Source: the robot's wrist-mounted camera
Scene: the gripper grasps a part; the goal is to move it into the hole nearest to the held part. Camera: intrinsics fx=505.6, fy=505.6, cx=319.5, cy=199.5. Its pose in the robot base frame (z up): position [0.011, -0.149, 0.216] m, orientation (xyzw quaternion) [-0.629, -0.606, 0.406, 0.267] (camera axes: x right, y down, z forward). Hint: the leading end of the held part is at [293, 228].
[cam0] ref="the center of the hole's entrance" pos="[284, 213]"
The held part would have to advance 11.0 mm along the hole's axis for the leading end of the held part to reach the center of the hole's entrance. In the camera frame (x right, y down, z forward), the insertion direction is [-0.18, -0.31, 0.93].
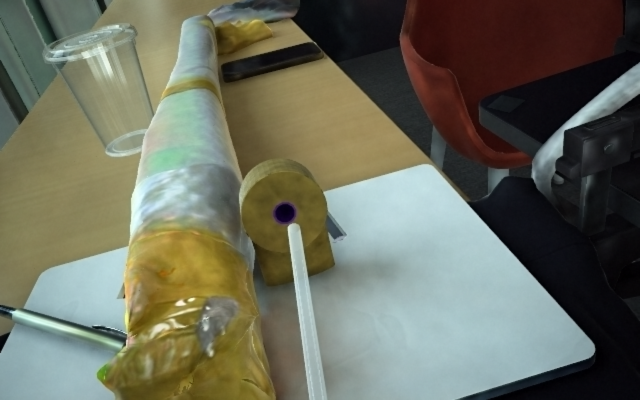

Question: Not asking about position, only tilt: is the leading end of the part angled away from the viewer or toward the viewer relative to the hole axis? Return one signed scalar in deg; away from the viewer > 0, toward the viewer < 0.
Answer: -17

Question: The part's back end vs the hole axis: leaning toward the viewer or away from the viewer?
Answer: away
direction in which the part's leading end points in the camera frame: [-0.13, -0.59, 0.79]
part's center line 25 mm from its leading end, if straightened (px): [301, 249]
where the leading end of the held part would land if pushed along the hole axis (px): [290, 220]

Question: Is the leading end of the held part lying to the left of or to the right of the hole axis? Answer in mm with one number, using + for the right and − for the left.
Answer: 2

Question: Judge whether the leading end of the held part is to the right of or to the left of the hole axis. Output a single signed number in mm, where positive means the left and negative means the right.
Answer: -2

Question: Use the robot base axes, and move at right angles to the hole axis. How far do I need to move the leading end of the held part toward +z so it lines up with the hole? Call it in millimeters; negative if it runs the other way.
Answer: 4

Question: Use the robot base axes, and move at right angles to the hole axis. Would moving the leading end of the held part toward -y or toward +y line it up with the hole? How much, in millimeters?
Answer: 2 mm -y

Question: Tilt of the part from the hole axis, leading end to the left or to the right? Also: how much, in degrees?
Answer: 7 deg right
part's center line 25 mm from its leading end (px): [299, 264]

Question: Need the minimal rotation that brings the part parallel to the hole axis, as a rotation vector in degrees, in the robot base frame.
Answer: [4, -17, 6]

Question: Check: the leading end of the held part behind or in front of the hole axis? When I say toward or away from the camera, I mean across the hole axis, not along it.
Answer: behind
